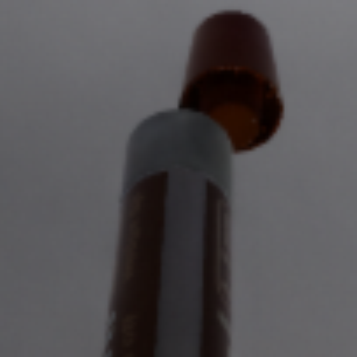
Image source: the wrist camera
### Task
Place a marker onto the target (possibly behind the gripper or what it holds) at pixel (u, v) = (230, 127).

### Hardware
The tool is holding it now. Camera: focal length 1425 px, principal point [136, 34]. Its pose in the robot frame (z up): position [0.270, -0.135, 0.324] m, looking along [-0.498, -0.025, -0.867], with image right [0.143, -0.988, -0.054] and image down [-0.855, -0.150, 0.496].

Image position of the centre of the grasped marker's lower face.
[179, 153]
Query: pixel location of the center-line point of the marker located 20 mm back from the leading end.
[175, 227]
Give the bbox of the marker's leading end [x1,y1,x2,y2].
[126, 108, 233, 197]
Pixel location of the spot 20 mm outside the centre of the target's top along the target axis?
[231, 197]
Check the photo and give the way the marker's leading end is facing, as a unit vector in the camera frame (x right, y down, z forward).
[0.06, -0.49, 0.87]
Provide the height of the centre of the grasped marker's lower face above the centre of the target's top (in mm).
11.8 mm
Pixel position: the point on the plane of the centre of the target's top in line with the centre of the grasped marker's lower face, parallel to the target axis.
[181, 114]
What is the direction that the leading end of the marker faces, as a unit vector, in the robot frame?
[-0.01, -0.01, -1.00]
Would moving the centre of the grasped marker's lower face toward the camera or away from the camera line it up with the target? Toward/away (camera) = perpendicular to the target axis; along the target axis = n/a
Away
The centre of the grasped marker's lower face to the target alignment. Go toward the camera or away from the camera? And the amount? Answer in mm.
Away, 2.5 mm
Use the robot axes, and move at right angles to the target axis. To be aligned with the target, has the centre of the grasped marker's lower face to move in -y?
Yes
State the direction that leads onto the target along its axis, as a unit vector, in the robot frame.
[0.00, 0.00, -1.00]
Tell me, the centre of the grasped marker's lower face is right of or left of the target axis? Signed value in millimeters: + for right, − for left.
-8.4
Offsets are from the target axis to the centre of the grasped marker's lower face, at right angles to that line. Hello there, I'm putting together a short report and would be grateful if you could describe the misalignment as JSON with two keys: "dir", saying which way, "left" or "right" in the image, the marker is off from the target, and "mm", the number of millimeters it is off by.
{"dir": "left", "mm": 8.4}
